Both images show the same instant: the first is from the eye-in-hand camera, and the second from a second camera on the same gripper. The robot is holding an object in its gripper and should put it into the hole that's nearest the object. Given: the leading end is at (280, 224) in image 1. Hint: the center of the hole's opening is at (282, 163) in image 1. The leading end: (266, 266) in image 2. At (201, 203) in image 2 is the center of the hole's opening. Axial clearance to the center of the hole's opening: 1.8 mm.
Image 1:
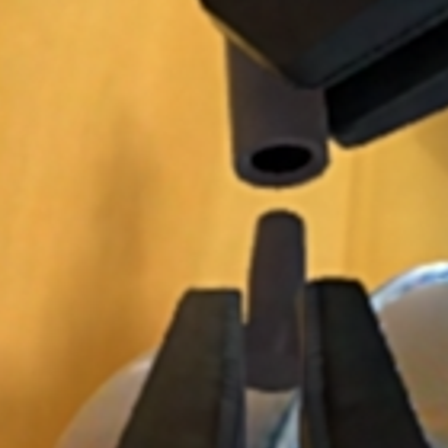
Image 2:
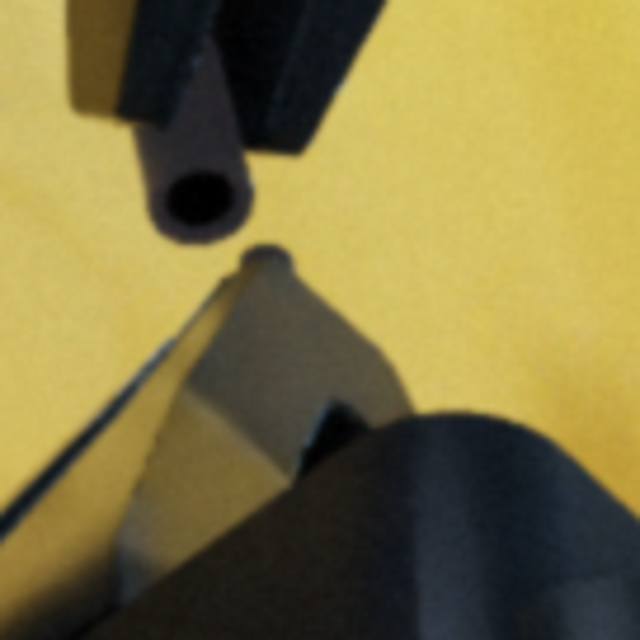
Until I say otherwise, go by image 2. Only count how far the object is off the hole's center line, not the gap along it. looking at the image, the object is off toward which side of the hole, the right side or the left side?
the right side

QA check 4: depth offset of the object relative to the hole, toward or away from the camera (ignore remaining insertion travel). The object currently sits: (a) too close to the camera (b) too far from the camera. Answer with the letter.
b

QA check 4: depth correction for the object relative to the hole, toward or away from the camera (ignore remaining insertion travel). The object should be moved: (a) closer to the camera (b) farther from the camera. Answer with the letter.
a

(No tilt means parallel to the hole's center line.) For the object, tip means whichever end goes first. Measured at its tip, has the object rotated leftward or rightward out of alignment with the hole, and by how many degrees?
Rightward, 10°

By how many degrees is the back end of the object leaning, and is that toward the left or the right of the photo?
10°, toward the left.
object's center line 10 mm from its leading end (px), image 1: (274, 314)
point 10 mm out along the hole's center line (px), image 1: (289, 265)
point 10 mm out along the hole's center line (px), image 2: (217, 286)
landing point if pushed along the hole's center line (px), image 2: (263, 251)
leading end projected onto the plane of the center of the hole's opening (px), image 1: (279, 207)

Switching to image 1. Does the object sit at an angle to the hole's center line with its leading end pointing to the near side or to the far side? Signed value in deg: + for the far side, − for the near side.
9

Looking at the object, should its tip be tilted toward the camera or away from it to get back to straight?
toward
